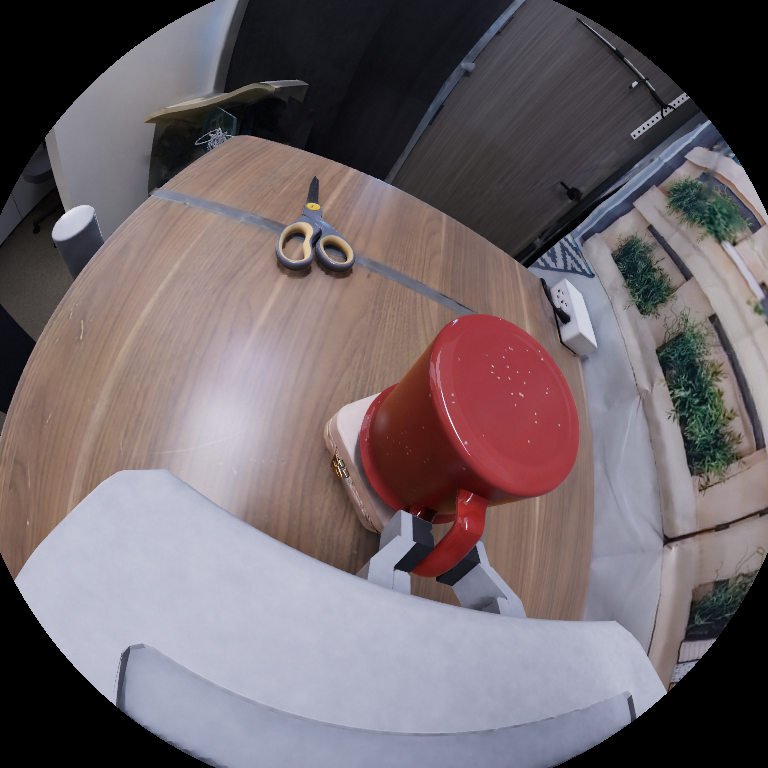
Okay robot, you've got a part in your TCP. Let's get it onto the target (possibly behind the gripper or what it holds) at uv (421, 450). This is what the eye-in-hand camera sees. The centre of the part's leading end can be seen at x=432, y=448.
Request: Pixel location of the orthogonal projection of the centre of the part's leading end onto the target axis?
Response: x=443, y=443
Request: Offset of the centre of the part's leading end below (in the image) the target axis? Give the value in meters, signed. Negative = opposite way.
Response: 0.0010
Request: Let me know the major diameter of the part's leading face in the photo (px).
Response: 148 px
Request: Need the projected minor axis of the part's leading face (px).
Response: 128 px
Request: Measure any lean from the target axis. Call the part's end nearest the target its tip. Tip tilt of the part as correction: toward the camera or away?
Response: As correction, the tip should be tilted 4° toward the camera.
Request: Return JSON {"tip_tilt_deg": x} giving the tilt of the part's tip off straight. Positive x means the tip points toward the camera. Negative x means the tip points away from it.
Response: {"tip_tilt_deg": -4}
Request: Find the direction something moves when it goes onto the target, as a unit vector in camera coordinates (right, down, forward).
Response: [-0.42, 0.34, 0.84]
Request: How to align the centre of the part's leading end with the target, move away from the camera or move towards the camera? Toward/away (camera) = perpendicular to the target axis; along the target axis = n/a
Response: Away
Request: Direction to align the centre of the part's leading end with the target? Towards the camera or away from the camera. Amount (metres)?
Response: Away, 0.0089 m
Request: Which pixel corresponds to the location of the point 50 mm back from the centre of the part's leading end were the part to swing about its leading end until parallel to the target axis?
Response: x=489, y=430
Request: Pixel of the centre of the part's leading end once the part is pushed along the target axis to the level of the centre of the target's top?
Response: x=411, y=454
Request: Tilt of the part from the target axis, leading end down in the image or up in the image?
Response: Down
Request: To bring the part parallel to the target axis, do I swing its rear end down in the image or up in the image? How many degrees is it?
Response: Down, 7°
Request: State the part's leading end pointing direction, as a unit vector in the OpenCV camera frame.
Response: [-0.32, 0.45, 0.84]
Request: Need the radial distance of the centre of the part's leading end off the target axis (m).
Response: 0.0090 m
